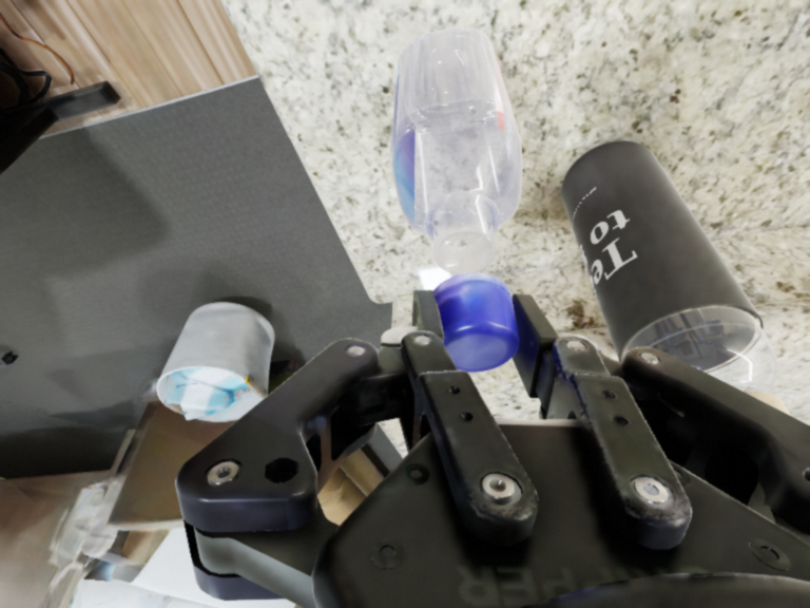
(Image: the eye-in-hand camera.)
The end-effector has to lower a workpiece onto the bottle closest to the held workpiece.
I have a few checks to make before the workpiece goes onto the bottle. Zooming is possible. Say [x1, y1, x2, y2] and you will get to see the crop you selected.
[380, 180, 600, 400]
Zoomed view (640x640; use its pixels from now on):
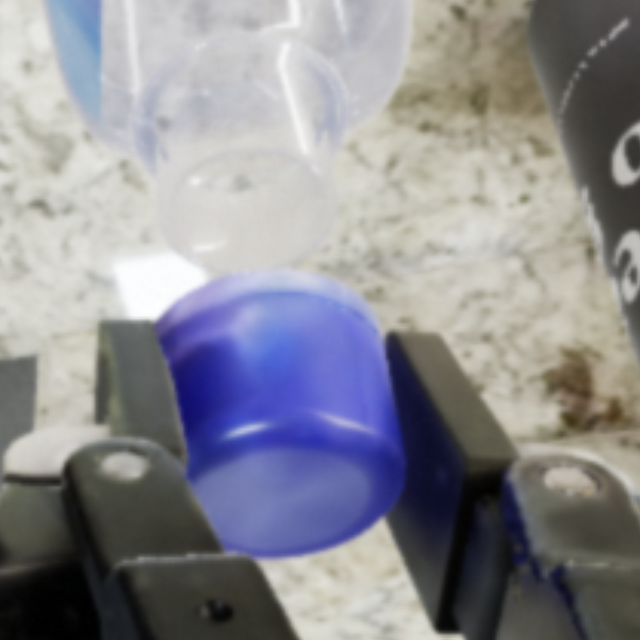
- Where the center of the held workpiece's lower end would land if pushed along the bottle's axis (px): (248, 220)
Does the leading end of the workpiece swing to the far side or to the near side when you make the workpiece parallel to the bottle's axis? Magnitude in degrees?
Far side, 1°
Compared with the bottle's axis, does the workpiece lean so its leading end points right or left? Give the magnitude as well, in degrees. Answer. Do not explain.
Left, 1°
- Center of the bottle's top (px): (247, 211)
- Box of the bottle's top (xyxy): [158, 141, 337, 275]
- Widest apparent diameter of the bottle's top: 180 px
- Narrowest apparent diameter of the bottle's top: 132 px
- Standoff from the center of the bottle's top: 25 mm
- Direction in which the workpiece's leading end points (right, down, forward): [-0.01, -0.76, 0.65]
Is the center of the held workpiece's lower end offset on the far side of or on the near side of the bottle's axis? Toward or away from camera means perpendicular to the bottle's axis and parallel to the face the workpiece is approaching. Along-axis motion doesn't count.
Far side
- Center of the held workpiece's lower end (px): (261, 350)
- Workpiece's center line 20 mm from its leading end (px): (278, 477)
